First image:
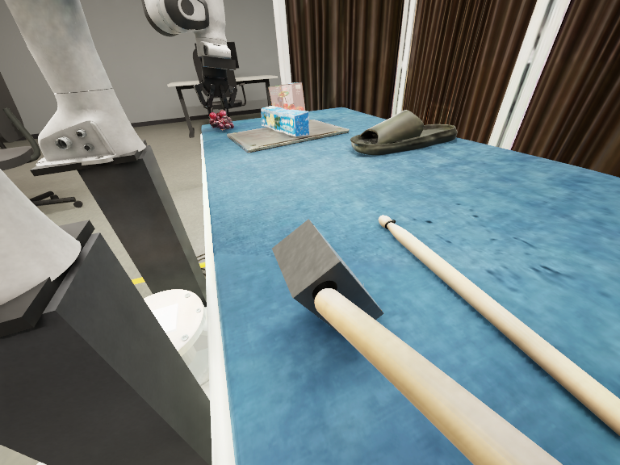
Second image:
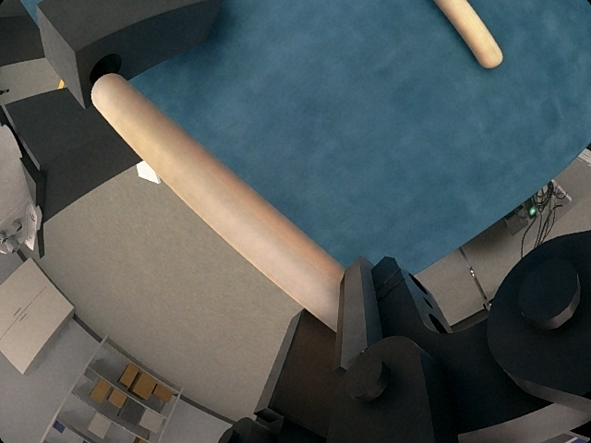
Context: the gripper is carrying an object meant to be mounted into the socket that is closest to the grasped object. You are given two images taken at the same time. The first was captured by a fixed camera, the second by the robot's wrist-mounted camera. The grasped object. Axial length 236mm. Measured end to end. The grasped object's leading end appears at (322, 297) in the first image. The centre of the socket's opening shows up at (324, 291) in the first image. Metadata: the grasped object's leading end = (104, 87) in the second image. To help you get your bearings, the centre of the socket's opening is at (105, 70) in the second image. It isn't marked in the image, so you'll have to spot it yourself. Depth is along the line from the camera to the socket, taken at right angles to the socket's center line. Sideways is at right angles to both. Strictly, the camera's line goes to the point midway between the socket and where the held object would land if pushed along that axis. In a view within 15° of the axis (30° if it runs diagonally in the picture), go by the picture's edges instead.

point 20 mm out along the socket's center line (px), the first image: (340, 318)
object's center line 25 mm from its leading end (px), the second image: (133, 117)
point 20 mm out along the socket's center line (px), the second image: (132, 98)
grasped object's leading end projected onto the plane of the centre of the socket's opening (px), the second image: (97, 79)
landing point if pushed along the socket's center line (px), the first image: (318, 289)

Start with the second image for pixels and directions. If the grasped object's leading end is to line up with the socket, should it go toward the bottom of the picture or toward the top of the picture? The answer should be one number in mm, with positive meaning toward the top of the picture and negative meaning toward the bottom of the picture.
4.8

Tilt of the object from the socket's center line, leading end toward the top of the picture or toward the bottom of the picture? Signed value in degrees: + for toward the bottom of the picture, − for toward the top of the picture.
1

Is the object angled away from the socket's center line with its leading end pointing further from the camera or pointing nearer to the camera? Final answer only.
further

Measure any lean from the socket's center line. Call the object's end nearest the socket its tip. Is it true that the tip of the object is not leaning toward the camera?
Yes
